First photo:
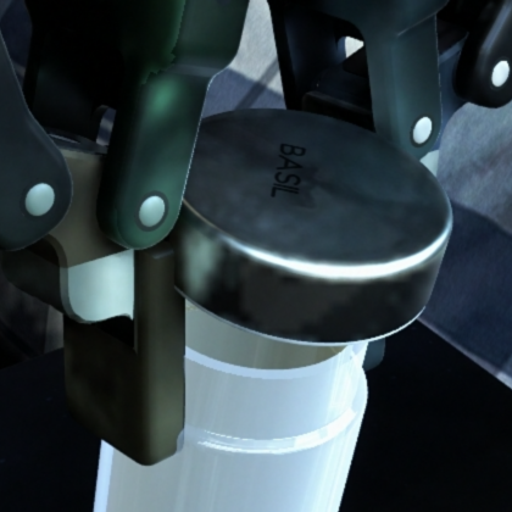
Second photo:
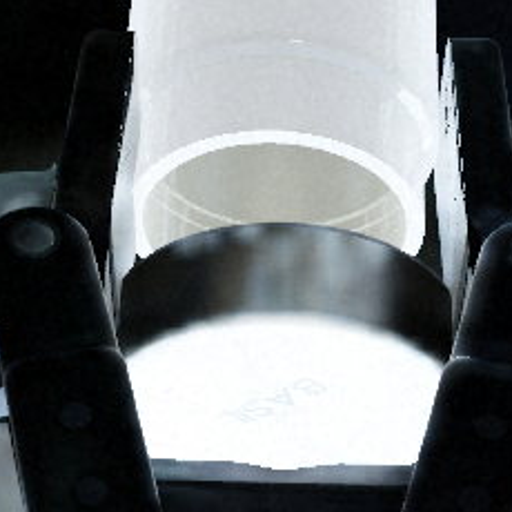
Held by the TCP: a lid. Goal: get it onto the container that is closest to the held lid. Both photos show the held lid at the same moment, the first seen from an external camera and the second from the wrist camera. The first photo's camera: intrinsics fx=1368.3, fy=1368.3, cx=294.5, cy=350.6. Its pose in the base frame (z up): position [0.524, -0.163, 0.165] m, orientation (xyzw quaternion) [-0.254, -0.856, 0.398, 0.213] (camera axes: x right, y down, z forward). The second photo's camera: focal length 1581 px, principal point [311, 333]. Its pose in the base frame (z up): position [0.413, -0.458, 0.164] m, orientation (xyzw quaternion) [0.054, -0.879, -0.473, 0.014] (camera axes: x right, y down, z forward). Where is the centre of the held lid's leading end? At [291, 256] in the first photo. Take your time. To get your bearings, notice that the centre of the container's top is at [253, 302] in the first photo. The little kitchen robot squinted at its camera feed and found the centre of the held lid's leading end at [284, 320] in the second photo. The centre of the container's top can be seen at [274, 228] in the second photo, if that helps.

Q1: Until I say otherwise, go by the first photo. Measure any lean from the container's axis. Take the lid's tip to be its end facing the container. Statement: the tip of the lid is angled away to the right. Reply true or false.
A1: false

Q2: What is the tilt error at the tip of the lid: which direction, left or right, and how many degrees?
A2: Left, 2°

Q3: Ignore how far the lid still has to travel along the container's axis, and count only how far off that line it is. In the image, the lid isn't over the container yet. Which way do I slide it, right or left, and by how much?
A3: Left, 4.6 mm

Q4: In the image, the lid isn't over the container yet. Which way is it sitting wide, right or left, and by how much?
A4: Right, 4.6 mm

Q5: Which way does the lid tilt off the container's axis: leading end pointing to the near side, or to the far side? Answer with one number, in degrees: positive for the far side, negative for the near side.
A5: 1

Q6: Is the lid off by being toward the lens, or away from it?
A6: Toward the lens, 1.8 mm.

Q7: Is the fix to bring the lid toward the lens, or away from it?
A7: Away from the lens, 1.8 mm.

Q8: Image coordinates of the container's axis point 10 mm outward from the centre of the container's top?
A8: [263, 249]

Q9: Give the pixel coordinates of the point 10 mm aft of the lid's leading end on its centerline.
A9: [305, 201]

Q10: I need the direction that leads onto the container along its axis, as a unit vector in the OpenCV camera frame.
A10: [-0.16, 0.79, 0.59]

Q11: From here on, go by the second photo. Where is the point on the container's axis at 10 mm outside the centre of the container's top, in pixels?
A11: [271, 292]

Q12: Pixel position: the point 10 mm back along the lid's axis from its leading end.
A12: [282, 389]

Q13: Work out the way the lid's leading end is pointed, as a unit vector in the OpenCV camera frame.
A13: [0.02, -0.86, 0.52]

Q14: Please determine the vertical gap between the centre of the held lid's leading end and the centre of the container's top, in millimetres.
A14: 10.9 mm

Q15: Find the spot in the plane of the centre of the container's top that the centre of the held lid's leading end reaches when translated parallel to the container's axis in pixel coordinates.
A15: [287, 250]

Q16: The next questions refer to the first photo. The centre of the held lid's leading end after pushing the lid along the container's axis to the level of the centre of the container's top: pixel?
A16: [280, 313]
